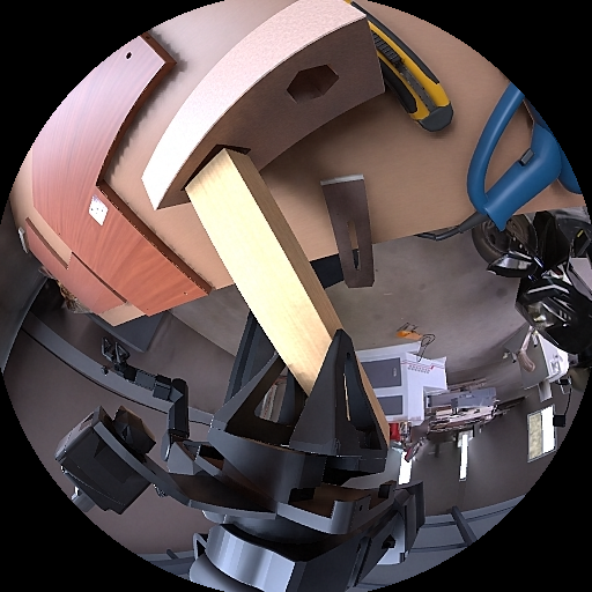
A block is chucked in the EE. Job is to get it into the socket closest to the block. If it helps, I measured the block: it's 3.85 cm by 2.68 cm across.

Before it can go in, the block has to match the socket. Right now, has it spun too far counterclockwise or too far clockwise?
clockwise

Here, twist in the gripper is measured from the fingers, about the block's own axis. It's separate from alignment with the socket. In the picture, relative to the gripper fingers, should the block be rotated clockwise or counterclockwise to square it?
It should be rotated counterclockwise.
